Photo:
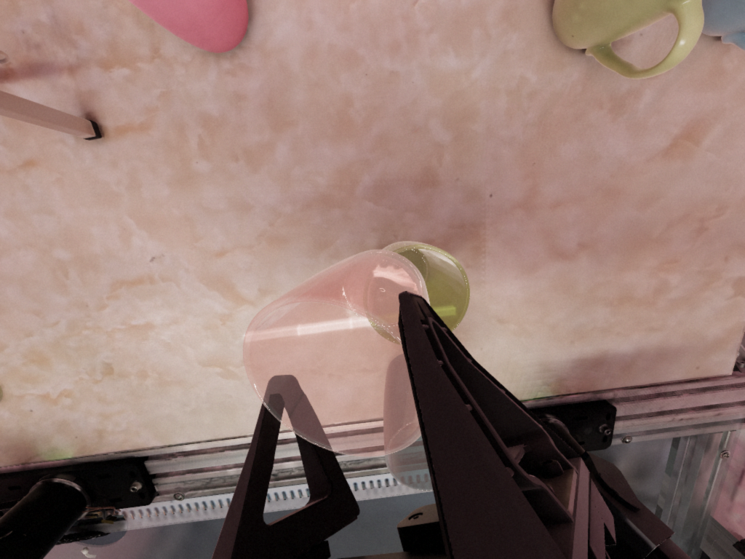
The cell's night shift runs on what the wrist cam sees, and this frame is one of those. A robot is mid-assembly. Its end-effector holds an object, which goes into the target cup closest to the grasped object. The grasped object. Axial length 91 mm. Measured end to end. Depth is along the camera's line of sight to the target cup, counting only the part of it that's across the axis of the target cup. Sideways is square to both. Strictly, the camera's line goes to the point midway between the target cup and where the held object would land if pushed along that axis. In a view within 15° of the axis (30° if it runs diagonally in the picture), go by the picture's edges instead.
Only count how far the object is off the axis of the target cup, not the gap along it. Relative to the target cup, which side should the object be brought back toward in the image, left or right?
Right
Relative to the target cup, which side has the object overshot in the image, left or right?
Left
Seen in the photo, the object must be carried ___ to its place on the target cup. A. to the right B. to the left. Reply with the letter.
A
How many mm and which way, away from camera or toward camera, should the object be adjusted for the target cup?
22 mm away from the camera.
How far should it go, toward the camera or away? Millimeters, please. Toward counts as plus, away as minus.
-22 mm
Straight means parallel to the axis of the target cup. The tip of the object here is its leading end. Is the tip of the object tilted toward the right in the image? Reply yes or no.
yes
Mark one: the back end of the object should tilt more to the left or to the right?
right
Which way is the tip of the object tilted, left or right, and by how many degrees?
Right, 20 degrees
